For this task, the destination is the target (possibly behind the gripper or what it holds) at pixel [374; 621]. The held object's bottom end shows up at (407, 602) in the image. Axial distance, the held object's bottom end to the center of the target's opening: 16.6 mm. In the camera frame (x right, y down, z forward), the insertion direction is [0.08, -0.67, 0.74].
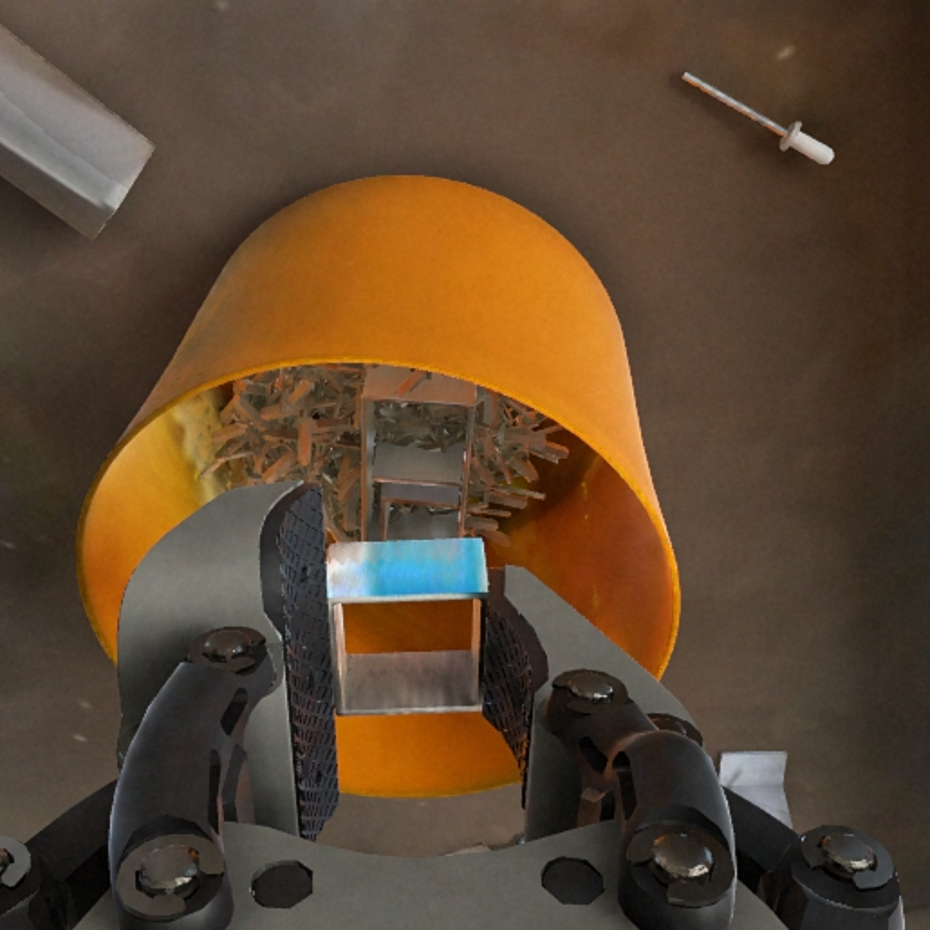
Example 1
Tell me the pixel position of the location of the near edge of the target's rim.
(406, 365)

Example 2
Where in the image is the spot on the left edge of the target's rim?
(82, 581)

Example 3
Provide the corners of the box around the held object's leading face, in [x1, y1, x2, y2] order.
[328, 538, 482, 660]

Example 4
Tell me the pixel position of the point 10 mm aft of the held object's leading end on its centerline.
(408, 641)

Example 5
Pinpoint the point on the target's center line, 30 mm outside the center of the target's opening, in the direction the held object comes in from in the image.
(355, 741)

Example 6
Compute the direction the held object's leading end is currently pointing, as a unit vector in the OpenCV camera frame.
[-0.02, -0.63, 0.78]

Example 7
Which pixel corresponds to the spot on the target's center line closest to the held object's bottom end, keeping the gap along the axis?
(364, 684)

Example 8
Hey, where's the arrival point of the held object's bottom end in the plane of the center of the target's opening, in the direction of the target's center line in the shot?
(414, 540)

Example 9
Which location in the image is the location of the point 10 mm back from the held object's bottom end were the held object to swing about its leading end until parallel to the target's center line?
(402, 644)

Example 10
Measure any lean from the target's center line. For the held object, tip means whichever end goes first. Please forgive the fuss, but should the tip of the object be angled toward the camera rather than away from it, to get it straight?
Yes

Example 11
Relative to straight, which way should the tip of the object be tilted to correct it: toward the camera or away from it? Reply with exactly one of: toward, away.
toward

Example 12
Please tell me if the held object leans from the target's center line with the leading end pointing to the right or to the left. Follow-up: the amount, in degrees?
5 deg left

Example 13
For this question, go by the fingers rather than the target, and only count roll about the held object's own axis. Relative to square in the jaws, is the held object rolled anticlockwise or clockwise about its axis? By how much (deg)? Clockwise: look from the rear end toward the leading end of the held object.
1 deg anticlockwise

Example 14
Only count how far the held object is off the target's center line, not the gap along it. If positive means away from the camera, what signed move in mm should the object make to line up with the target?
+22.5 mm

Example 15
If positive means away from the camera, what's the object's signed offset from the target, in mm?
-22.5 mm

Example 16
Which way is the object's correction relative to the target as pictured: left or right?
Left

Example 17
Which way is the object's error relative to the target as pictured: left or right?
Right

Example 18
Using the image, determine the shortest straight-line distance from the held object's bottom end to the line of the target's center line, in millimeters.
23.2
